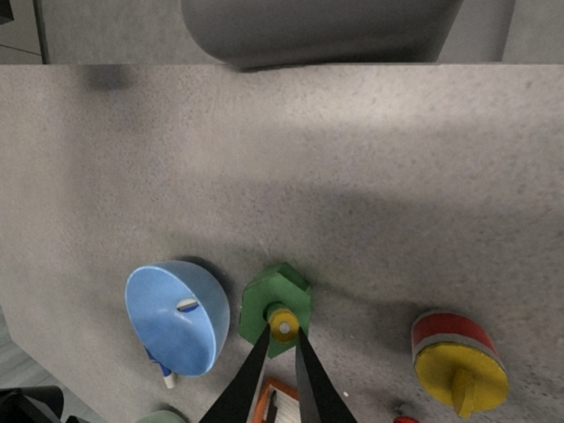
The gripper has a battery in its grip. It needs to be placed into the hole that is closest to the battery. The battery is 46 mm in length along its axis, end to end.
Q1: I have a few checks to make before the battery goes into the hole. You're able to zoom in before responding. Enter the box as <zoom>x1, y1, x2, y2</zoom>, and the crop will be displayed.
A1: <zoom>230, 280, 330, 380</zoom>
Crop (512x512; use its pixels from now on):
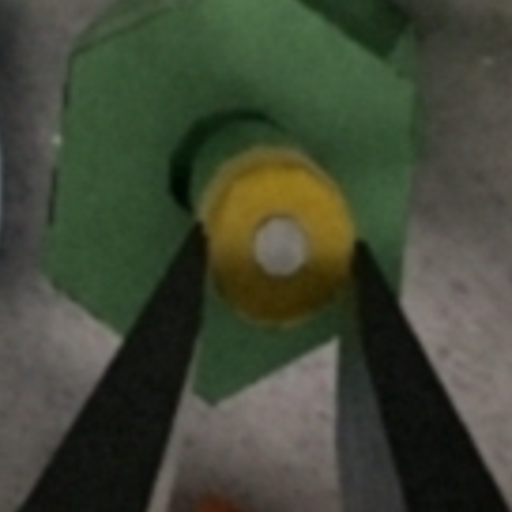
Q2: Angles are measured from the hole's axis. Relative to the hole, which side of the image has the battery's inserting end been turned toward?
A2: Right
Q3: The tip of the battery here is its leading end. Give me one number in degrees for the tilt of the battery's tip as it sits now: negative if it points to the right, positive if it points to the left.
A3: -2.2°
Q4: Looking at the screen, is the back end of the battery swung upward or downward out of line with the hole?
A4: upward
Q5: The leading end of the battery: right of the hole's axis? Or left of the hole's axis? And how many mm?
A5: 1.4 mm right
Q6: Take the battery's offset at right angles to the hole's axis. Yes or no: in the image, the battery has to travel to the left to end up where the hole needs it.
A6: Yes
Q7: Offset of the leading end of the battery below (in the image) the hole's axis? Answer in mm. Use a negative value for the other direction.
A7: -0.5
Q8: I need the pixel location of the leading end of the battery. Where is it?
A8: x=248, y=181
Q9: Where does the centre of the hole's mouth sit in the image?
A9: x=234, y=178
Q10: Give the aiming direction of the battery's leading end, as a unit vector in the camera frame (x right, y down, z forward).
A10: [-0.09, 0.26, 0.96]
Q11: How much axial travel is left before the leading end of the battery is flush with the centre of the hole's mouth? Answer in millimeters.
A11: Hard to tell from nearly end-on: about 2 to 23 mm. A look from the side would settle it.
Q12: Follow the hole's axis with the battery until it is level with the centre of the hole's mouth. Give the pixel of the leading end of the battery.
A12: x=244, y=174
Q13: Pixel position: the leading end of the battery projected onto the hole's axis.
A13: x=238, y=185
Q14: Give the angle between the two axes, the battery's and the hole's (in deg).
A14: 3.3
